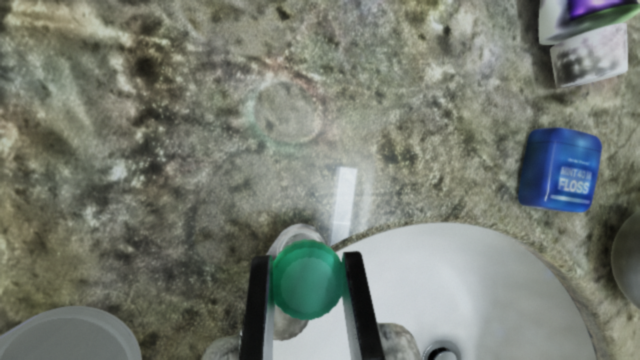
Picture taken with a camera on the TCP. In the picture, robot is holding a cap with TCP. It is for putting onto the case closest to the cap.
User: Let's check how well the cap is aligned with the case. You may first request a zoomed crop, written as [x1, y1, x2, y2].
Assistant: [250, 200, 390, 340]
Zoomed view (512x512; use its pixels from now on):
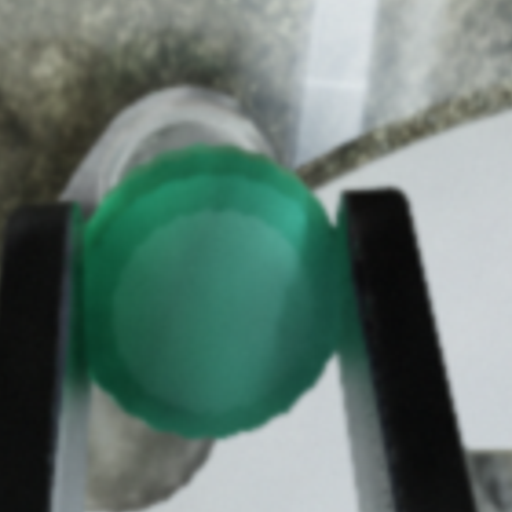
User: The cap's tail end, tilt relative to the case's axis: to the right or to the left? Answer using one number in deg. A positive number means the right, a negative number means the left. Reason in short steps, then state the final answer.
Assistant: Leading end at (208,277)
10 mm back along its center line: (213,310)
If it were straight, that would be at (218,316)
The difference has a component of 3.2 px to the left
At about 9.36 px/mm, that's 3.2 / 9.36 = 0.3 mm
Its tail end leans asin(0.3 / 10) = 2° that way, so its leading end points to the right
=> -2
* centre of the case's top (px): (191,200)
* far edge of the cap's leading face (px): (240,407)
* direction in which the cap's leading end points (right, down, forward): [-0.10, 0.02, 0.99]
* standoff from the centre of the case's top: 26.1 mm
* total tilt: 5°
